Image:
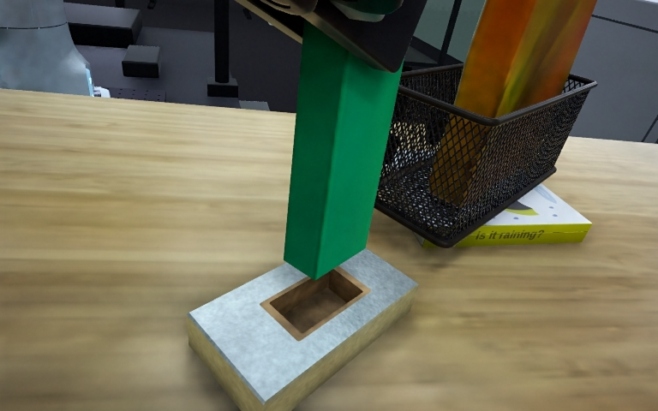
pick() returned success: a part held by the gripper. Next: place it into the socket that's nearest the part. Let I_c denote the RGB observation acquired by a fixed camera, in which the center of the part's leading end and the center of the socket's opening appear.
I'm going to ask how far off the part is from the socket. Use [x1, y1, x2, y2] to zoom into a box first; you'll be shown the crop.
[80, 1, 490, 411]
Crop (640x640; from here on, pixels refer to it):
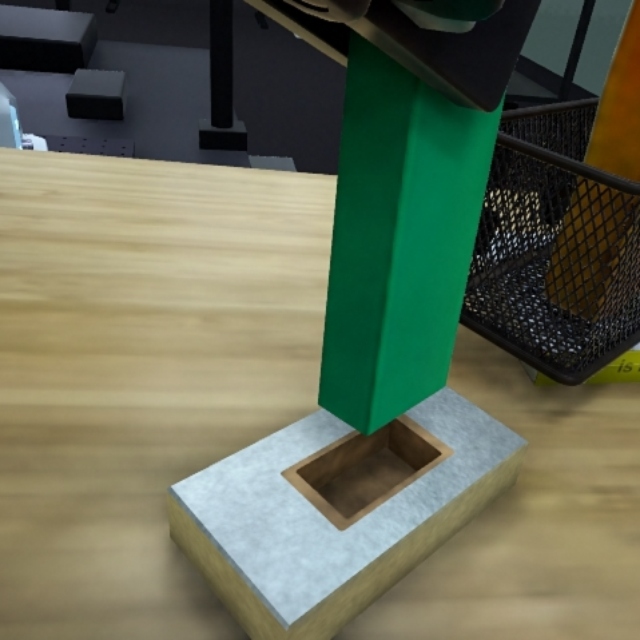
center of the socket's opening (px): (371, 462)
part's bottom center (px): (384, 395)
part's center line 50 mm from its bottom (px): (416, 183)
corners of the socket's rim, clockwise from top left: (294, 471), (392, 414), (442, 453), (346, 520)
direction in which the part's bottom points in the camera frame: [-0.13, 0.87, 0.48]
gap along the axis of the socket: 13.1 mm
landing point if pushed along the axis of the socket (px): (377, 437)
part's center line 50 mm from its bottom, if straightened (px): (419, 189)
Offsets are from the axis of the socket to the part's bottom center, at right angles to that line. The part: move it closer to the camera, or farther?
Closer
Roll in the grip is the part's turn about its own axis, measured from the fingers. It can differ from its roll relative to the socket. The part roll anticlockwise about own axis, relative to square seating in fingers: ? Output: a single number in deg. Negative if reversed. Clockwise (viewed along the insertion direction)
1
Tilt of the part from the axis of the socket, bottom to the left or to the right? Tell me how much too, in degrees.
right, 1 degree
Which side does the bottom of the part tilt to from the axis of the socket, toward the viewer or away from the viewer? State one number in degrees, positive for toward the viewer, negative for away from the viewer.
4
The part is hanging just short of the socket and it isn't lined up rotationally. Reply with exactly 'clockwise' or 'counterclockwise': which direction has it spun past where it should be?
counterclockwise
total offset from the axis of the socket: 8.4 mm
